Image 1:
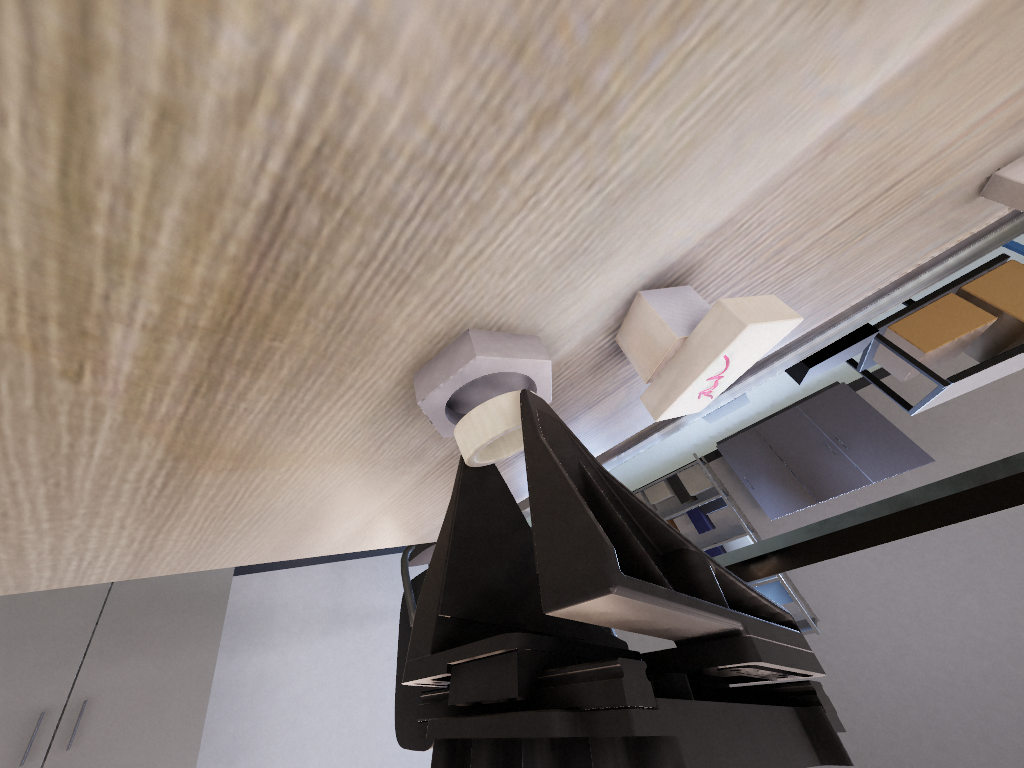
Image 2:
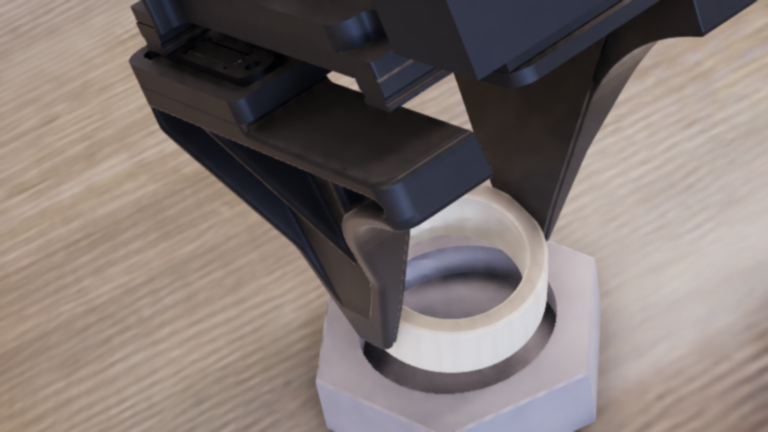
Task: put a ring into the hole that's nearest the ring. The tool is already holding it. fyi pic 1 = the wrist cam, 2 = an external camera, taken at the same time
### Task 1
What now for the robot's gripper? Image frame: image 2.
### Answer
Tilt the ring's back end 6 degrees left and 10 degrees to the far side, pivoting on its leading end. Then push it straight in.
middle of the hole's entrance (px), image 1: (492, 403)
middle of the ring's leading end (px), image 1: (496, 416)
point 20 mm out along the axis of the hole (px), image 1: (503, 439)
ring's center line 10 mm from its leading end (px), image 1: (505, 435)
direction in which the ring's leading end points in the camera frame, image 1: [-0.43, -0.80, 0.42]
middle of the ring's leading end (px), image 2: (452, 293)
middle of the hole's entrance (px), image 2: (456, 317)
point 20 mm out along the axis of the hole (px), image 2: (444, 255)
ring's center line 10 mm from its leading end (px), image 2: (451, 267)
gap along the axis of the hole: 7.8 mm
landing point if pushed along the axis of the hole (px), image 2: (456, 317)
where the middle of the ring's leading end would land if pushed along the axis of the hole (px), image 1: (492, 403)
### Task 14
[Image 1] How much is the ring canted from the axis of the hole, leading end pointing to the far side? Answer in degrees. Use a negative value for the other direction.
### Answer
-8
